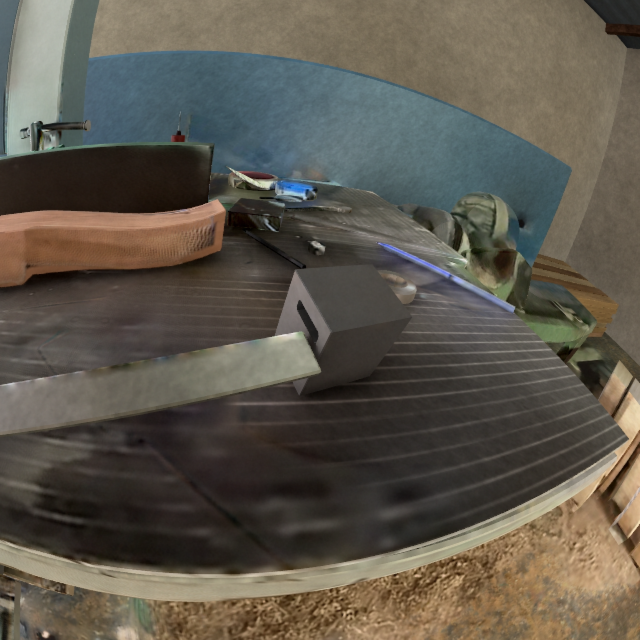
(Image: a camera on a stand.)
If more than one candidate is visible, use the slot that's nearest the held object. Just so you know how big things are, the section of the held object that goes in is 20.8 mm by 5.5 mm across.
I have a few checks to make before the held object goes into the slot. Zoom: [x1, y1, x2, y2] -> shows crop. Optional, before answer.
[100, 230, 380, 510]
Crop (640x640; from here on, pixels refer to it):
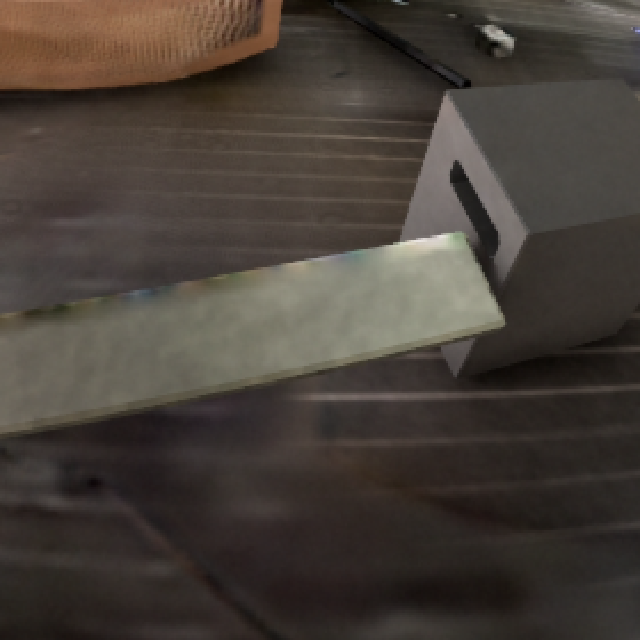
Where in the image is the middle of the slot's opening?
(473, 207)
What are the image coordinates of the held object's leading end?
(486, 280)
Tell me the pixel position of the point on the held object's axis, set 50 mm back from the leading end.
(226, 340)
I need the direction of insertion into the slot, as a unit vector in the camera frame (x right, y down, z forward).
[0.86, -0.14, 0.49]
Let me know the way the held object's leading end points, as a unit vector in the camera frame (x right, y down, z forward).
[0.88, -0.18, 0.43]
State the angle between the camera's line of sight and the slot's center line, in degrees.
63°
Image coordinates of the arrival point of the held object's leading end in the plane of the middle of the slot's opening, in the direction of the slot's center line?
(492, 278)
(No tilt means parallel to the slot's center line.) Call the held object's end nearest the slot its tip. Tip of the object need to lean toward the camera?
No
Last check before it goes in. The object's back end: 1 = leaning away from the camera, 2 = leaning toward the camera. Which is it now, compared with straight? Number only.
1
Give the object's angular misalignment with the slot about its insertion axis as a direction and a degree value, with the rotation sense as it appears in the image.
clockwise 11 deg
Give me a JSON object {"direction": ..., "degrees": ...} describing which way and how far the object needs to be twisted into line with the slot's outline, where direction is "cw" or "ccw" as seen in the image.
{"direction": "ccw", "degrees": 11}
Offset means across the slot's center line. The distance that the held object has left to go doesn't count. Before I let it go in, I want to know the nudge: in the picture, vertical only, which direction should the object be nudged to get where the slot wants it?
Up
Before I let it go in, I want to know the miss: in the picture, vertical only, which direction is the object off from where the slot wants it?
Down
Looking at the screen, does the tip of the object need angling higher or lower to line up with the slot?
Lower
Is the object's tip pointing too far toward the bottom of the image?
No
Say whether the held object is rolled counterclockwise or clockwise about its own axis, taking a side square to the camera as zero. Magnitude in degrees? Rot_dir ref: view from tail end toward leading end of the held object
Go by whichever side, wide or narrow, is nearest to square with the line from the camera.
counterclockwise, 19°
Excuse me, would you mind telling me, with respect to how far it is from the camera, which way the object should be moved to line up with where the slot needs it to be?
Farther from the camera
